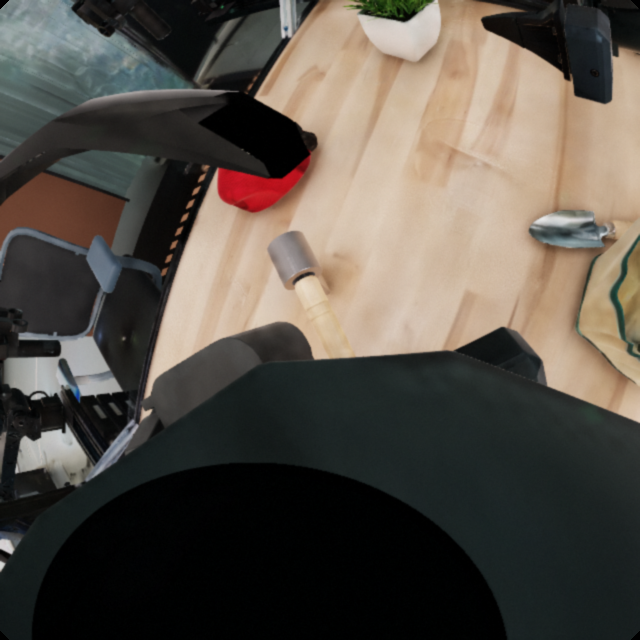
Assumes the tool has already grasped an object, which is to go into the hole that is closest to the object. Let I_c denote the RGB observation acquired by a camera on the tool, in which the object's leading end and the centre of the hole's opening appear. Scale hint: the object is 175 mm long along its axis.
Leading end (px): x=303, y=279
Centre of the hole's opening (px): x=303, y=278
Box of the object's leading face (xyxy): [293, 273, 313, 284]
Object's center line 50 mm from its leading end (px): x=337, y=346
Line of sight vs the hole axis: 68.3°
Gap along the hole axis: 5 mm
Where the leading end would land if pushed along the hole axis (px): x=300, y=272
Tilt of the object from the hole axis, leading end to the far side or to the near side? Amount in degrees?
Near side, 11.2°
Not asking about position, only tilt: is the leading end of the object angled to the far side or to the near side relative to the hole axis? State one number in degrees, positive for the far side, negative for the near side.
-11.2
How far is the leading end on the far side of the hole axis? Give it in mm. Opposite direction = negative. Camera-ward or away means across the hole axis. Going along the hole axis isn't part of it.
-13
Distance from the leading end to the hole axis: 13 mm
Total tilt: 11.2°
